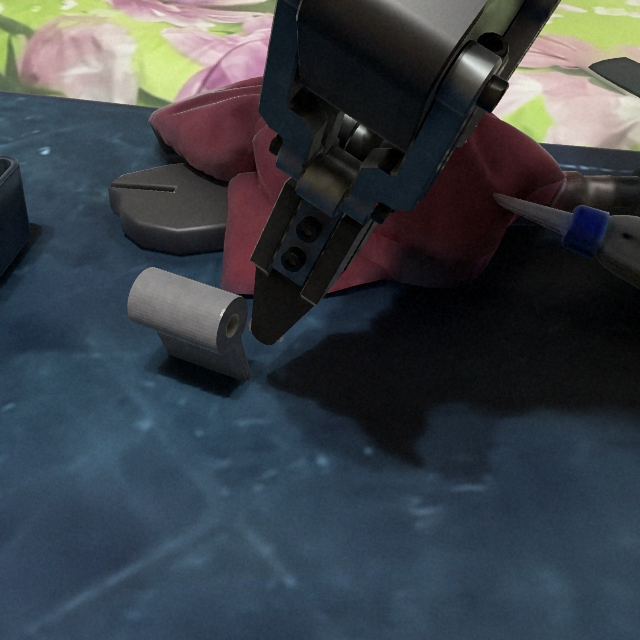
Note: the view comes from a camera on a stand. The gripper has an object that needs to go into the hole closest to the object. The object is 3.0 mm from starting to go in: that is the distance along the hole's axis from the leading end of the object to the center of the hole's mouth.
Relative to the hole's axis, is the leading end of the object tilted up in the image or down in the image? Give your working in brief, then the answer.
Leading end at (251, 319)
10 mm back along its center line: (280, 337)
If it were straight, that would be at (282, 330)
The difference has a component of 7.1 px down in the image
At about 3.54 px/mm, that's 7.1 / 3.54 = 2.0 mm
Its tail end leans asin(2.0 / 10) = 12° that way, so its leading end points up in the image
=> up
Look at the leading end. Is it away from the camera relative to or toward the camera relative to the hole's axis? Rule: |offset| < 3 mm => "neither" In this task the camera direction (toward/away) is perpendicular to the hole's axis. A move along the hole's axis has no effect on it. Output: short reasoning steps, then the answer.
Leading end at (251, 319), hole at (232, 325)
Gap along the axis ≈ 3.0 mm
Pushed straight in, it lands at (242, 316)
Its miss has a component of 6.0 px away from the camera
Scale that way ≈ 1.46 px/mm
Offset = 6.0 / 1.46 = 4.1 mm
=> away
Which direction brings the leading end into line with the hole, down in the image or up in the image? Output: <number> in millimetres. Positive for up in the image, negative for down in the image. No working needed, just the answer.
-3.4
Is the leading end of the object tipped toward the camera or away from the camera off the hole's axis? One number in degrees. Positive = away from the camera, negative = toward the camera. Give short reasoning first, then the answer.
If it were straight, the object would be seen about 66° from end-on
It's seen about 74° from end-on
Its tail end leans 74 - 66 = 8° away from the camera, so its leading end points toward the camera
=> -8
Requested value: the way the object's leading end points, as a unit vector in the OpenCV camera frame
[-0.84, -0.50, 0.20]
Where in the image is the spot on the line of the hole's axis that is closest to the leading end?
(241, 329)
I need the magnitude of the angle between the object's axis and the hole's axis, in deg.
14°
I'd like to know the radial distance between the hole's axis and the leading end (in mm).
5.3 mm
